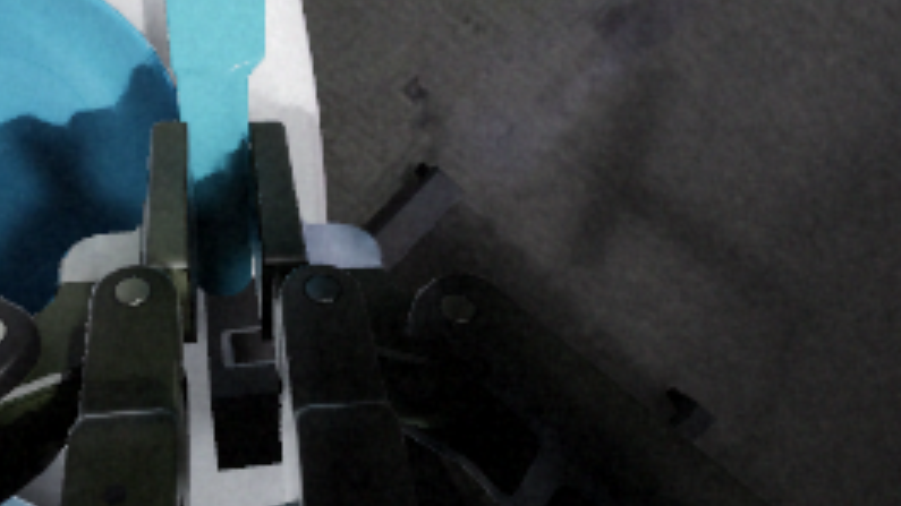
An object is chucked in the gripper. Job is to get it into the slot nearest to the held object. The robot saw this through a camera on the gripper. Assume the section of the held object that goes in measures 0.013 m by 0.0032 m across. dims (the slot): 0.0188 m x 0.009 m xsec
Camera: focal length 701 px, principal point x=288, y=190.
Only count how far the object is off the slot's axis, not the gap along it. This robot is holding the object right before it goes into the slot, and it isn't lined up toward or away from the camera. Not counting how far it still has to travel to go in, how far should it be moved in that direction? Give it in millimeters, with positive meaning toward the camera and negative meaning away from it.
+9 mm
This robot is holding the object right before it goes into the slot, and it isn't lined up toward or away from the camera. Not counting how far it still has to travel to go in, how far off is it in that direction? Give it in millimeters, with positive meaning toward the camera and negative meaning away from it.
-9 mm
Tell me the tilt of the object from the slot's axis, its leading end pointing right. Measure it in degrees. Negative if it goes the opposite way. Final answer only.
-1
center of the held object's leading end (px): x=223, y=292
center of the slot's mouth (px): x=272, y=344
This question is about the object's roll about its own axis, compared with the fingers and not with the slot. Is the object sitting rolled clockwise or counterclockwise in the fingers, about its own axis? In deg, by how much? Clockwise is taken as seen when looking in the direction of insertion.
clockwise, 3°
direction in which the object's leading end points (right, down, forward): [-0.01, 0.81, 0.59]
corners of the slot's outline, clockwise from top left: x=228, y=332, x=310, y=324, x=317, y=355, x=231, y=364
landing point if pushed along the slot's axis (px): x=225, y=315
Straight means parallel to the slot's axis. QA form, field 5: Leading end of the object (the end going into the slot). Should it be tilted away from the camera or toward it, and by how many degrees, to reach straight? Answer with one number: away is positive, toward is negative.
2°
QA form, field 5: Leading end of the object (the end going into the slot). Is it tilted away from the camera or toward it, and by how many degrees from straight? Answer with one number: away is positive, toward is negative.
-2°
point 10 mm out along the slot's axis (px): x=271, y=313
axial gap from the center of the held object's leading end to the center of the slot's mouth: 8 mm
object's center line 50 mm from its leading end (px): x=212, y=95
